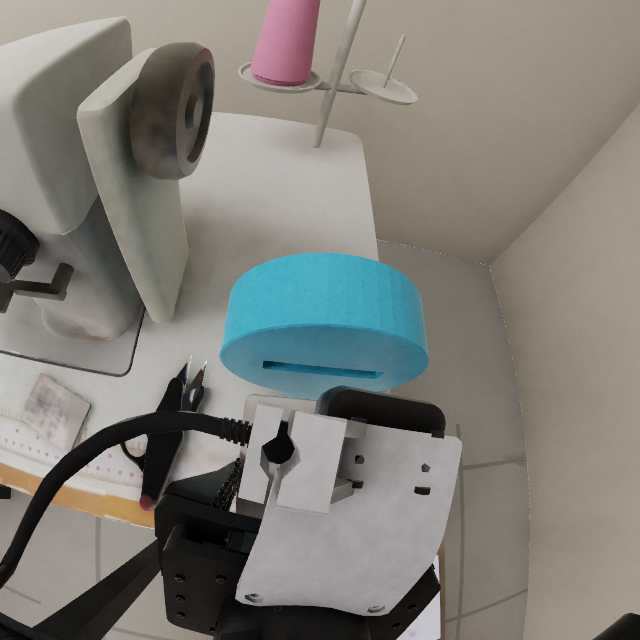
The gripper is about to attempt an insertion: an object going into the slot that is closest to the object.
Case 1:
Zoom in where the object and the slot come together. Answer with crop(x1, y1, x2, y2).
crop(170, 190, 480, 500)
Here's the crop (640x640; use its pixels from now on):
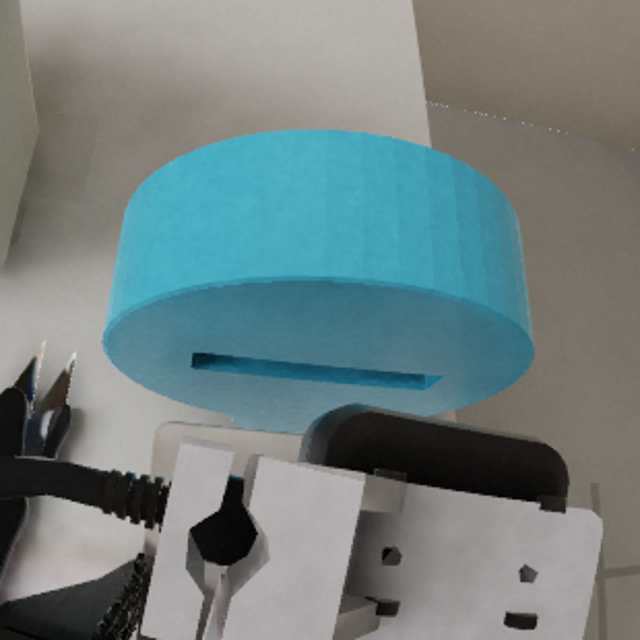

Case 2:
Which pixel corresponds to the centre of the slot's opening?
[317, 373]

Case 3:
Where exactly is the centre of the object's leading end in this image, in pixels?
[273, 432]

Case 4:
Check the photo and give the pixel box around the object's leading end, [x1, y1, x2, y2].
[160, 419, 388, 441]

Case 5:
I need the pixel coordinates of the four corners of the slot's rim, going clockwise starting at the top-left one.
[193, 351], [443, 376], [425, 390], [190, 368]

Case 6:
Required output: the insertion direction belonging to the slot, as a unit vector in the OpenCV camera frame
[0.03, -0.89, 0.46]

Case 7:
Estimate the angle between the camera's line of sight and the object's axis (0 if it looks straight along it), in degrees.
87

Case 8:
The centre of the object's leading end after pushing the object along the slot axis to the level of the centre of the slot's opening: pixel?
[275, 389]

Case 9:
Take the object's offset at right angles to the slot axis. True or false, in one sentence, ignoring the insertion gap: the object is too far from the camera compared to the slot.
True, it is too far from the camera.

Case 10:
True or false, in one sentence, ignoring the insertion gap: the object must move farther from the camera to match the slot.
False, it must not move farther from the camera.

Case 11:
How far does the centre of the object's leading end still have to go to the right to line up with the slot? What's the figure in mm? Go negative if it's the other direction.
12.1

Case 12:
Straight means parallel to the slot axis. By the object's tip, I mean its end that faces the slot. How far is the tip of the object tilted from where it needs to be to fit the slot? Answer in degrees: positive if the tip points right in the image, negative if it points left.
+2°

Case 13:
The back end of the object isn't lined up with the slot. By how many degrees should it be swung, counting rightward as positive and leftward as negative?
+2°

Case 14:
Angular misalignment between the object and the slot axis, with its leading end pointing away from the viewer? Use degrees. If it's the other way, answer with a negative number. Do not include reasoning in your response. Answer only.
-10

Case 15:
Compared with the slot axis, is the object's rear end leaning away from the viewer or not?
Yes
